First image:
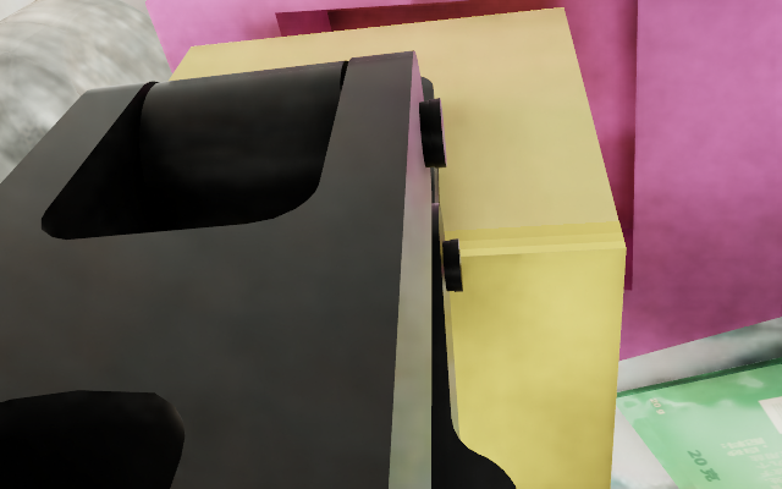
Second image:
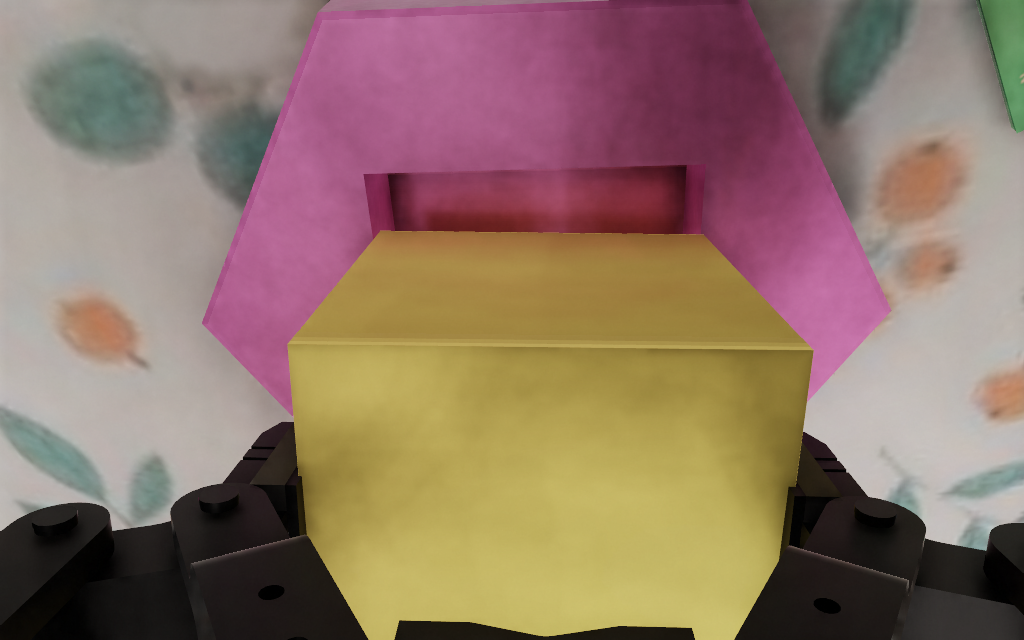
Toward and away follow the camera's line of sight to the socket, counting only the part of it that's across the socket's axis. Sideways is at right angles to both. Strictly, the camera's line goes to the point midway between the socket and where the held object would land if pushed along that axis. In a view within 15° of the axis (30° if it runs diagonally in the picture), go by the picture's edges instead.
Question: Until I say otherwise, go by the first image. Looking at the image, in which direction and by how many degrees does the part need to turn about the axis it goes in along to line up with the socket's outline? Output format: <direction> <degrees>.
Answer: counterclockwise 2
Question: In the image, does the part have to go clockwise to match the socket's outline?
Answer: No.
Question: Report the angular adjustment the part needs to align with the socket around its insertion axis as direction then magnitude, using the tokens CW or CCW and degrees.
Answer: CCW 2
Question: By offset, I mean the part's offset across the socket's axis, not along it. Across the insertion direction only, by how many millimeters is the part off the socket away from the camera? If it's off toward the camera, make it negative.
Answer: +6.6 mm
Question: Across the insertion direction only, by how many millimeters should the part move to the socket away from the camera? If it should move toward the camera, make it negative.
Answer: -6.6 mm
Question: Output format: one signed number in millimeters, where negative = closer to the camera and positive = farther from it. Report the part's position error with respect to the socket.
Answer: 6.6
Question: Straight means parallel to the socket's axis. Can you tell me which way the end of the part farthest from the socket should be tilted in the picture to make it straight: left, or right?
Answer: Left
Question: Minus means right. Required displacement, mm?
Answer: -10.8 mm
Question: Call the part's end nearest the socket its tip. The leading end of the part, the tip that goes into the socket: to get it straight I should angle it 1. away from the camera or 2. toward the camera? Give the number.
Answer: 2
